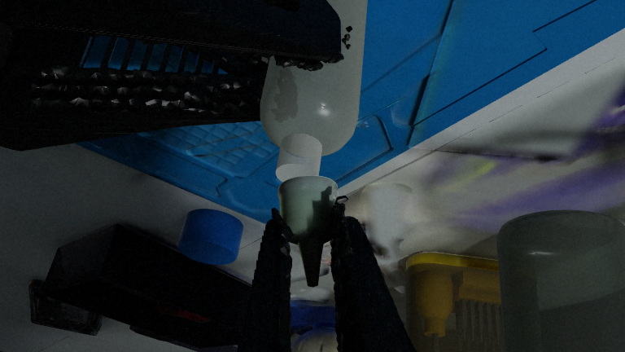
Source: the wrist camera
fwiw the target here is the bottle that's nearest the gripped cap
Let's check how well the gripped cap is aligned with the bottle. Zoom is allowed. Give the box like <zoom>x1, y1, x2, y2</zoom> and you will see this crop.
<zoom>230, 152, 430, 352</zoom>
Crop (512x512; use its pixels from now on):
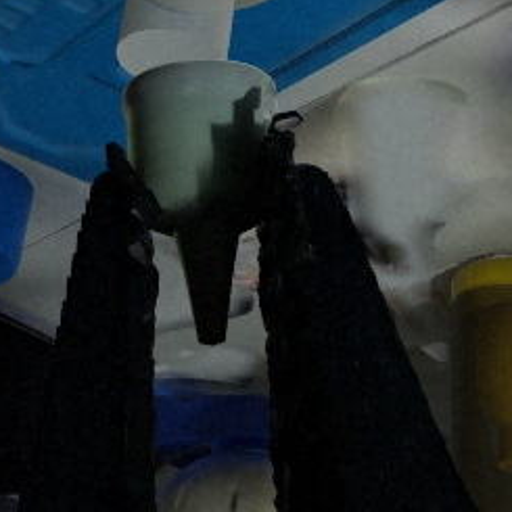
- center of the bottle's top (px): (170, 60)
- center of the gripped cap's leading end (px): (199, 93)
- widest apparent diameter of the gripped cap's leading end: 155 px
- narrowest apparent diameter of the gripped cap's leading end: 68 px
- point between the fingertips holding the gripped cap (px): (204, 173)
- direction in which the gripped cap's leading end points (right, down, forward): [-0.06, -0.89, 0.45]
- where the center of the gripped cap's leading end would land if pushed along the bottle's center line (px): (203, 60)

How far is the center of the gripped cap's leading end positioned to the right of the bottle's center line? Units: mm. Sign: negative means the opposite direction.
3

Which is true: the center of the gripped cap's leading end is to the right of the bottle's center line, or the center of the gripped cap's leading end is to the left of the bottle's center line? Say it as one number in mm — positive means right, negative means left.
3

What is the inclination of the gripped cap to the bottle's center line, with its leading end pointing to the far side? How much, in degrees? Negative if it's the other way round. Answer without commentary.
-5

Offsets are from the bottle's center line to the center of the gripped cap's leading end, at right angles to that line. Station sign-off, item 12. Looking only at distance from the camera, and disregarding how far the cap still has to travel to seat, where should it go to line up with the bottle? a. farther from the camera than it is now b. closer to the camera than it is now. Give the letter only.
a

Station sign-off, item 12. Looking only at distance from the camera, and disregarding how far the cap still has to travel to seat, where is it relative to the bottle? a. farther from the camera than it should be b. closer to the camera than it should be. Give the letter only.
b

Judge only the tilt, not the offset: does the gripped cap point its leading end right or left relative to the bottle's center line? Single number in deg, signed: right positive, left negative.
-10

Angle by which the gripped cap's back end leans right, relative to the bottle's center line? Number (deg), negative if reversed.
10
